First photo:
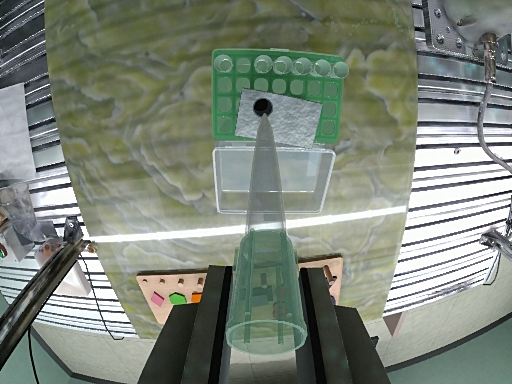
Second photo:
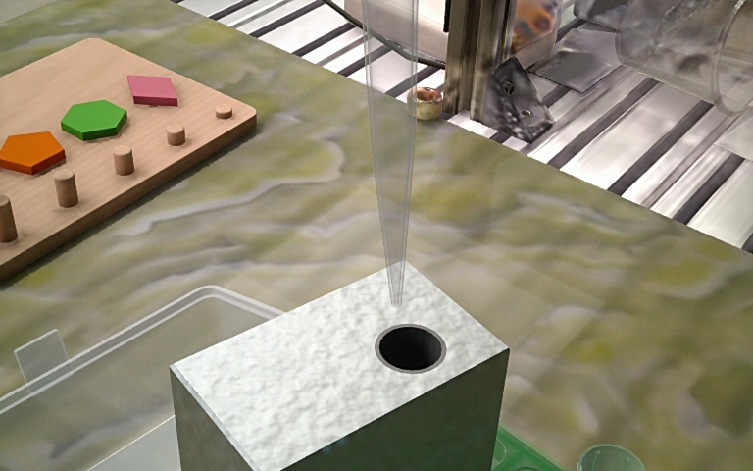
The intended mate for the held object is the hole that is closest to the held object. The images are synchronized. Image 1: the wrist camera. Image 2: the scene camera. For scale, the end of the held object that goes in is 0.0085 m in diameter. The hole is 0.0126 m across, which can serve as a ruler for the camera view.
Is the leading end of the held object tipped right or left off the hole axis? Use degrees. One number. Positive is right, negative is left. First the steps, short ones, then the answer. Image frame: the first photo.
Leading end at (264, 114)
50 mm back along its center line: (265, 139)
If it were straight, that would be at (271, 125)
The difference has a component of 5.9 px left
At about 2.04 px/mm, that's 5.9 / 2.04 = 2.9 mm
Its back end leans asin(2.9 / 50) = 3° that way, so its leading end points right
Final answer: 3
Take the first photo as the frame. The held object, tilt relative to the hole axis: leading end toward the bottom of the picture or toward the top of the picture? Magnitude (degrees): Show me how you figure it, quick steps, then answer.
Leading end at (264, 114)
50 mm back along its center line: (265, 139)
If it were straight, that would be at (271, 125)
The difference has a component of 14.2 px toward the bottom of the picture
At about 1.99 px/mm, that's 14.2 / 1.99 = 7.1 mm
Its back end leans asin(7.1 / 50) = 8° that way, so its leading end points toward the top of the picture
Final answer: up, 8°
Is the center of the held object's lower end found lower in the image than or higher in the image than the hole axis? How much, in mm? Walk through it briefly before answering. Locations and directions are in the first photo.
Leading end at (264, 114), hole at (262, 107)
Gap along the axis ≈ 9.6 mm
Pushed straight in, it lands at (263, 113)
Its miss has a component of 5.4 px toward the bottom of the picture
Scale that way ≈ 1.39 px/mm
Offset = 5.4 / 1.39 = 3.9 mm
Final answer: lower, 3.9 mm
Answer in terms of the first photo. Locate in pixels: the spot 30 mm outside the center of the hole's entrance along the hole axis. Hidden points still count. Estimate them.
(265, 111)
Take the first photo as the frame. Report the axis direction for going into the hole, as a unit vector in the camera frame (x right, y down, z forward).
[-0.03, -0.39, 0.92]
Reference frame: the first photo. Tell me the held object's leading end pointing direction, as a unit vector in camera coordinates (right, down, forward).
[0.03, -0.52, 0.85]
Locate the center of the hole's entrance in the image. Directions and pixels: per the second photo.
(410, 348)
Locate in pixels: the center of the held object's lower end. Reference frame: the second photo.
(396, 304)
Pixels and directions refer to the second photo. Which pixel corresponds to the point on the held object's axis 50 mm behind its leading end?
(391, 63)
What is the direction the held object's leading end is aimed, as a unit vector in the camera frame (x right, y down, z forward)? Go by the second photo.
[0.03, 0.87, 0.49]
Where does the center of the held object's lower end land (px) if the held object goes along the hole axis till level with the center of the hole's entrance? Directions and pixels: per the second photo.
(394, 340)
